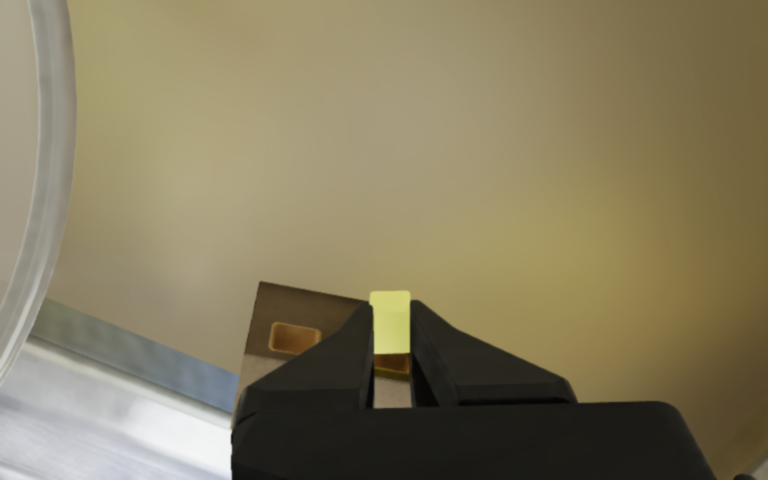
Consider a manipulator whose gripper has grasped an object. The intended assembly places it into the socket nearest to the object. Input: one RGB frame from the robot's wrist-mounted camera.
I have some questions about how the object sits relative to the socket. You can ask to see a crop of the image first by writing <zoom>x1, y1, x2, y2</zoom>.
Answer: <zoom>300, 280, 450, 430</zoom>
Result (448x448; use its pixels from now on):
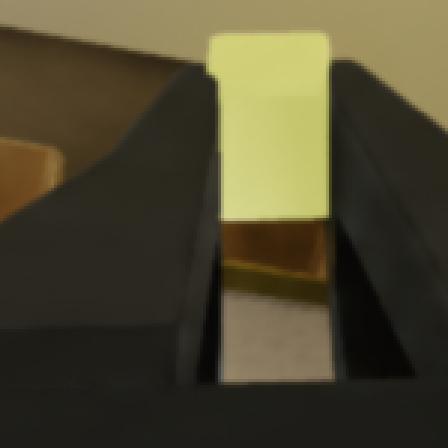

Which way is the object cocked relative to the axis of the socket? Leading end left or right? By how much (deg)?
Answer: Right, 16 degrees

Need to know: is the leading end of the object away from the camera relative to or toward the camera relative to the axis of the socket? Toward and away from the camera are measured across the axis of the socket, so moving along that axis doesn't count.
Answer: Toward

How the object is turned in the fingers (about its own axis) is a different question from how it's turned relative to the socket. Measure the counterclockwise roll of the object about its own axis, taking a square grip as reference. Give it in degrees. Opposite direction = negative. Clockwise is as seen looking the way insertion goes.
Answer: -4

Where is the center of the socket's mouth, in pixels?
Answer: [274, 229]

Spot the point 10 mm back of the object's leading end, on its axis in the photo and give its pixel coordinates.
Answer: [269, 96]

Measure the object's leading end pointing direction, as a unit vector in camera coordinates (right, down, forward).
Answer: [0.05, 0.87, 0.49]

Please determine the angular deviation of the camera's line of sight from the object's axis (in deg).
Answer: 53 degrees

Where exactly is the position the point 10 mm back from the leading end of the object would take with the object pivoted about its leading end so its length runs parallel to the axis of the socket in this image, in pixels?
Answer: [303, 99]

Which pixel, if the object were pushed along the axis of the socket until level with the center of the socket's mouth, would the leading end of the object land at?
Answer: [255, 257]
